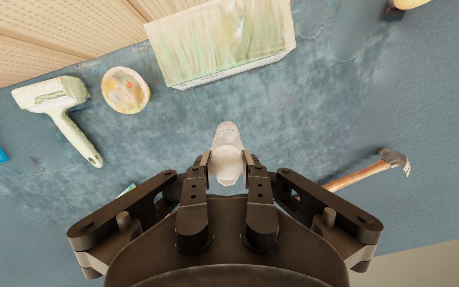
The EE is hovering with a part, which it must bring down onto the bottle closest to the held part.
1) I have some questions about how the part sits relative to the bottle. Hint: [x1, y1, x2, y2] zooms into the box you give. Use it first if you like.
[180, 80, 300, 200]
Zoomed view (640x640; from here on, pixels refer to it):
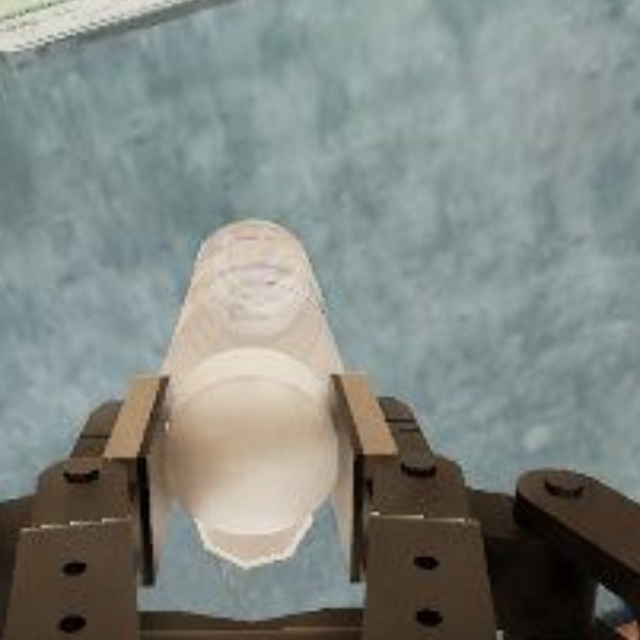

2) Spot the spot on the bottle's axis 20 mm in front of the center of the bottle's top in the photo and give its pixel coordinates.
(252, 566)

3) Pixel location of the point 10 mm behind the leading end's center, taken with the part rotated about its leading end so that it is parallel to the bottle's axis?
(250, 446)

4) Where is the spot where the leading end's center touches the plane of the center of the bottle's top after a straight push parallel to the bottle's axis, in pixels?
(251, 404)

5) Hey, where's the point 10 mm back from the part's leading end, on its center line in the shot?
(251, 450)

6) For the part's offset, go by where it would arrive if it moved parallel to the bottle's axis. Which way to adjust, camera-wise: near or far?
Far.

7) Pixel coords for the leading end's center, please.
(251, 425)

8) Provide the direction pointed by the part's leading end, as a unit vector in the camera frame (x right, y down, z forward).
[-0.01, -0.33, 0.94]

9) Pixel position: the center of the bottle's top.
(252, 514)

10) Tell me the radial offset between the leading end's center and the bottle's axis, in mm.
24 mm
